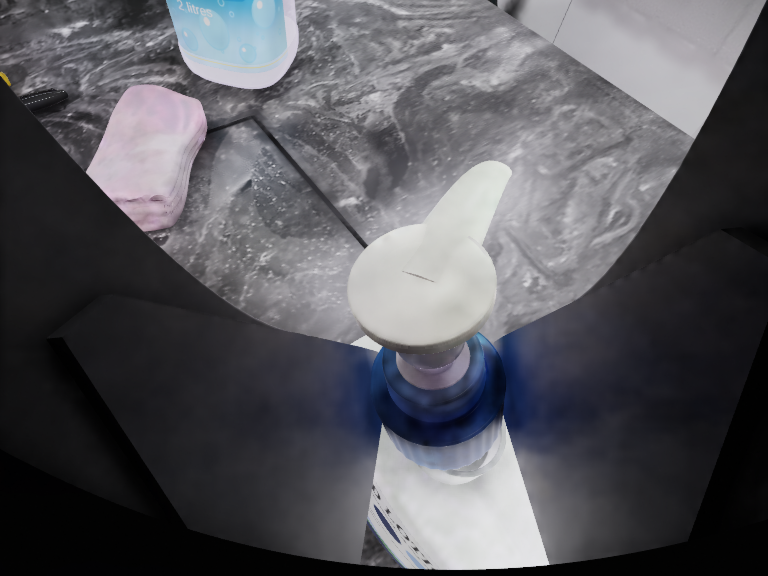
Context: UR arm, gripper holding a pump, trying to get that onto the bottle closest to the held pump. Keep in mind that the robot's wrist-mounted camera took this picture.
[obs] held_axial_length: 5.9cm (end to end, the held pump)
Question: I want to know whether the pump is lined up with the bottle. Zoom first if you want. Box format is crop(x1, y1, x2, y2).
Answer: crop(300, 150, 710, 560)
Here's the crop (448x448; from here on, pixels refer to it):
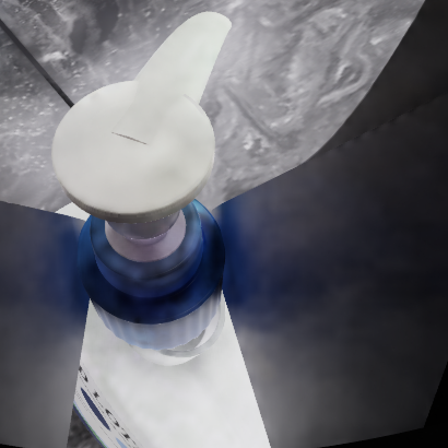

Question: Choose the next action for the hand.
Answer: Tilt the pump's rear end 15 degrees right and 4 degrees down in the image, pivoting on its leading end. Shift the pump 7.3 mm right and 1.4 mm down in the image. Then push it straight on.
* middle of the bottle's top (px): (175, 301)
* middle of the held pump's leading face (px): (155, 283)
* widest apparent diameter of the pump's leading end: 130 px
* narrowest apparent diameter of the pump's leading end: 124 px
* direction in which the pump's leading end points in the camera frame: [0.17, 0.58, 0.80]

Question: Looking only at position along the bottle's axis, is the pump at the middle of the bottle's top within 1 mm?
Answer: no
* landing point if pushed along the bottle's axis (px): (146, 295)
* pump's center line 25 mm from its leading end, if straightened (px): (182, 246)
